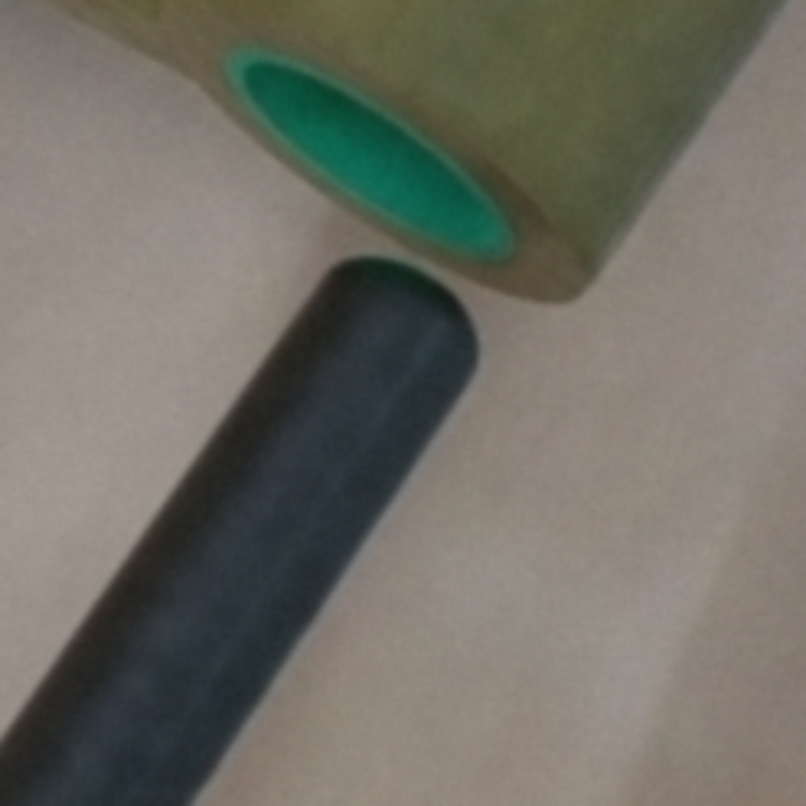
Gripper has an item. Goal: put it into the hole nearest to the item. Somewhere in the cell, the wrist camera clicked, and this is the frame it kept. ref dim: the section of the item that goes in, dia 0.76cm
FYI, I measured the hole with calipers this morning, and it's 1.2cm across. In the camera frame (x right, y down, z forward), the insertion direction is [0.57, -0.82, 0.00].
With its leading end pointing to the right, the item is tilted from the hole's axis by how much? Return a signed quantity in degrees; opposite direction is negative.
-1
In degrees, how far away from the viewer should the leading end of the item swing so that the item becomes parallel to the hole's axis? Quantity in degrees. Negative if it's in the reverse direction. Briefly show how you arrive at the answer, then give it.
If it were straight, the item would be seen about 77° from end-on
It's seen about 69° from end-on
Its tail end leans 77 - 69 = 8° toward the viewer, so its leading end points away from the viewer
Final answer: -8
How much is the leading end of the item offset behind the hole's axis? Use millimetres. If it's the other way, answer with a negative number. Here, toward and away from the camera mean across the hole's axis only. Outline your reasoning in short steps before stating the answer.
Leading end at (426, 283), hole at (368, 156)
Gap along the axis ≈ 3.2 mm
Pushed straight in, it lands at (473, 215)
Its miss has a component of 10.9 px toward the viewer
Scale that way ≈ 6.54 px/mm
Offset = 10.9 / 6.54 = 1.7 mm
Final answer: -1.7
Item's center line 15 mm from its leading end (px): (214, 598)
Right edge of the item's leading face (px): (500, 332)
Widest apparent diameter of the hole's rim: 304 px
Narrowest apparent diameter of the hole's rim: 77 px
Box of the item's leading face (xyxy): [351, 226, 503, 337]
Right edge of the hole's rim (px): (494, 242)
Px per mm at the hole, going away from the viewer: 6.4
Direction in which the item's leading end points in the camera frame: [0.56, -0.82, 0.14]
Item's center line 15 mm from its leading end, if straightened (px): (206, 601)
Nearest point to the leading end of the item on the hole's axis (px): (322, 222)
